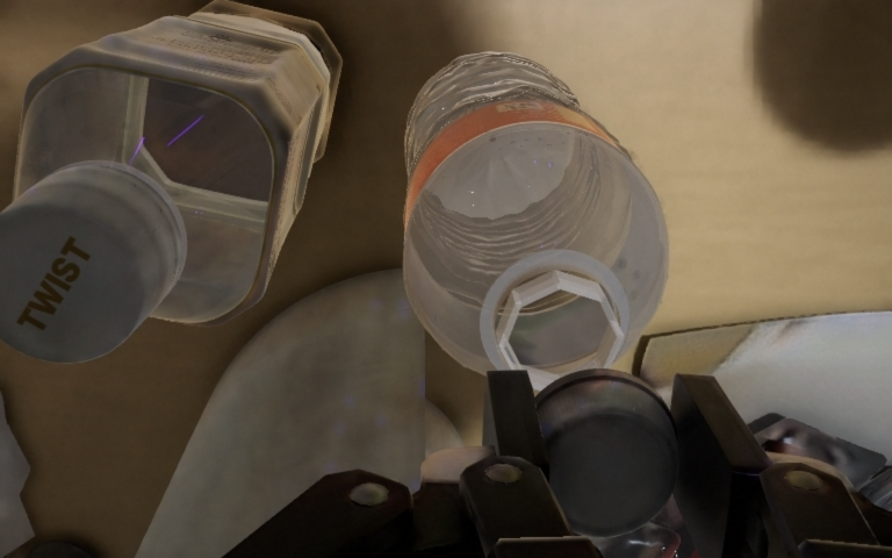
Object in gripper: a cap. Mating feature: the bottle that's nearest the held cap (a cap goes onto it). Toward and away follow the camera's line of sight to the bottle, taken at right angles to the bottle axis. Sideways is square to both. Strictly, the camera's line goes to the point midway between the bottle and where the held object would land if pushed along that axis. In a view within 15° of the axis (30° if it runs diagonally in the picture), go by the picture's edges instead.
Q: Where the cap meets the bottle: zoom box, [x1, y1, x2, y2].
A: [400, 198, 760, 558]
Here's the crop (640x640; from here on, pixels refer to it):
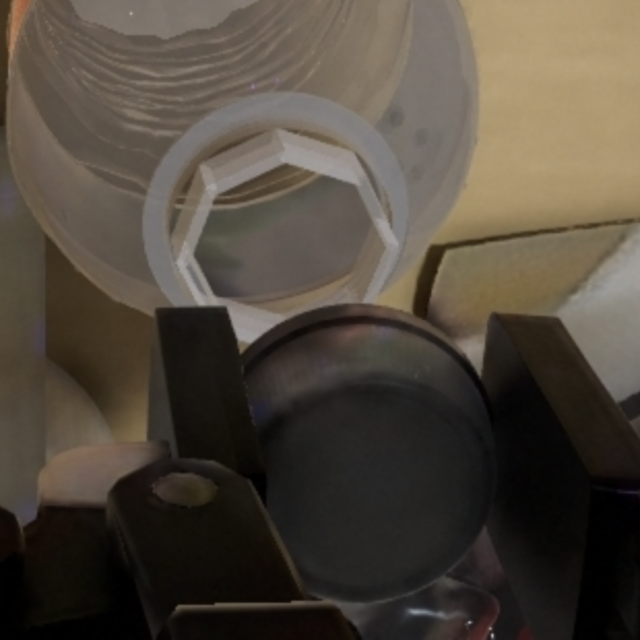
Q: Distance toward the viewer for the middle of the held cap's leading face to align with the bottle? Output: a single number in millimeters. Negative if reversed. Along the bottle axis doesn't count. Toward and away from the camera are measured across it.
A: 13.6
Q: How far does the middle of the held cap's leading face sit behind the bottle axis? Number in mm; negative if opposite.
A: 13.6
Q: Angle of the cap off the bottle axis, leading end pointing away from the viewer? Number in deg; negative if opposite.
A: 3
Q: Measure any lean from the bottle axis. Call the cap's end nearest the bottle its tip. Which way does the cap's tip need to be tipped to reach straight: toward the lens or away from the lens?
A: Toward the lens, by 3°.
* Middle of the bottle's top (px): [287, 254]
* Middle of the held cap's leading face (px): [348, 436]
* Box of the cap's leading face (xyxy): [207, 304, 490, 561]
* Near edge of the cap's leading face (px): [304, 311]
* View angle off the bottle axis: 26 degrees
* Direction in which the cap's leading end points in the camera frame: [-0.01, -0.31, 0.95]
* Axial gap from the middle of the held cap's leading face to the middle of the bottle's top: 17.2 mm
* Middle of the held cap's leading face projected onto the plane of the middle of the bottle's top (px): [320, 358]
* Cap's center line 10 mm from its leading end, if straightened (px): [367, 488]
